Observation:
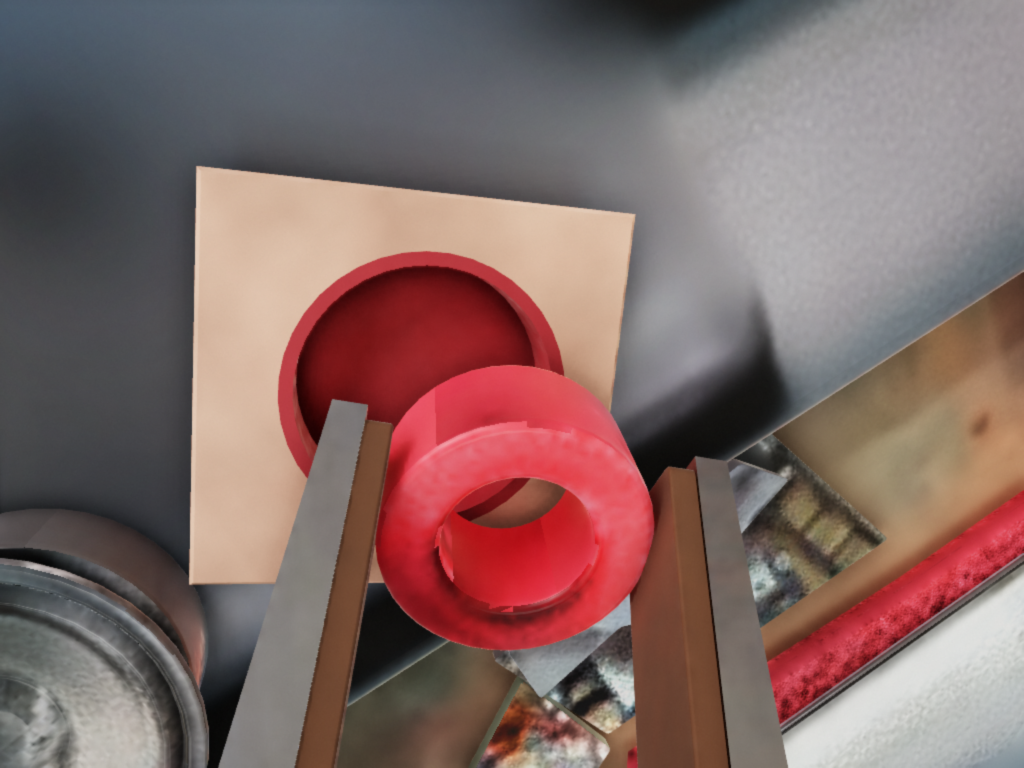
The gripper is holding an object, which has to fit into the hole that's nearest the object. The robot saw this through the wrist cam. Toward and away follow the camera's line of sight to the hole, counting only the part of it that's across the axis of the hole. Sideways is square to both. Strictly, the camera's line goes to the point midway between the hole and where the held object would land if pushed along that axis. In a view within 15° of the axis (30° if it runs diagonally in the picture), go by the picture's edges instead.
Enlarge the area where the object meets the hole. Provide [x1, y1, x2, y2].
[170, 110, 760, 700]
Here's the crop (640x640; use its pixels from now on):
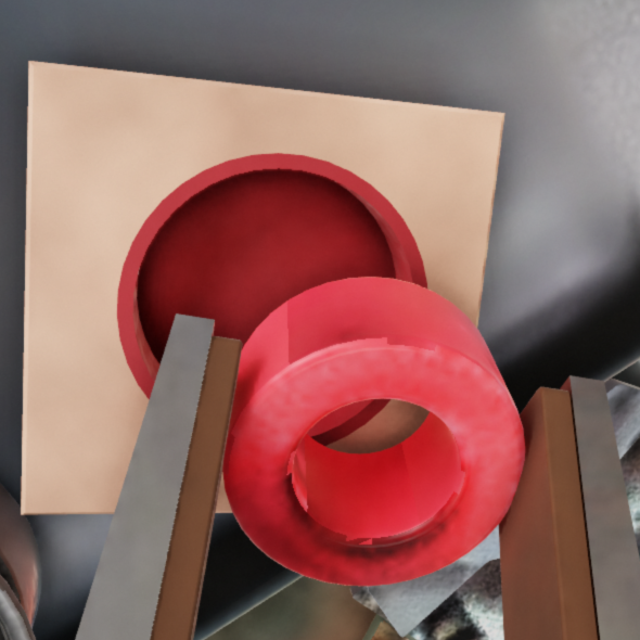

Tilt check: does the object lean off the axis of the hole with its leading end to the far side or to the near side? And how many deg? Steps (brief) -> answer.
If it were straight, the object would be seen about 23° from end-on
It's seen about 32° from end-on
Its back end leans 32 - 23 = 9° to the far side, so its leading end points to the near side
So: 9° to the near side

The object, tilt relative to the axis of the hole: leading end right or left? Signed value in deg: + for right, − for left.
12

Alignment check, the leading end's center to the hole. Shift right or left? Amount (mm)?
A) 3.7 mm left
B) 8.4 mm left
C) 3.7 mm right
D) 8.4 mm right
A

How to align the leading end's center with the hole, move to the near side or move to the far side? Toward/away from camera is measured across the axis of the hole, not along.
Near side

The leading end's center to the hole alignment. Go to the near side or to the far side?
Near side

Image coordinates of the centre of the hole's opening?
(278, 310)

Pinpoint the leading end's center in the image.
(363, 394)

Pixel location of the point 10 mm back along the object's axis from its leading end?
(372, 443)

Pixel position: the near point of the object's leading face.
(299, 289)

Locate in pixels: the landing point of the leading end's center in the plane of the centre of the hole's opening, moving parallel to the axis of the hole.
(350, 374)

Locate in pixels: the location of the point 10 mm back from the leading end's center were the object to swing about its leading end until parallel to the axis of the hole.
(383, 424)
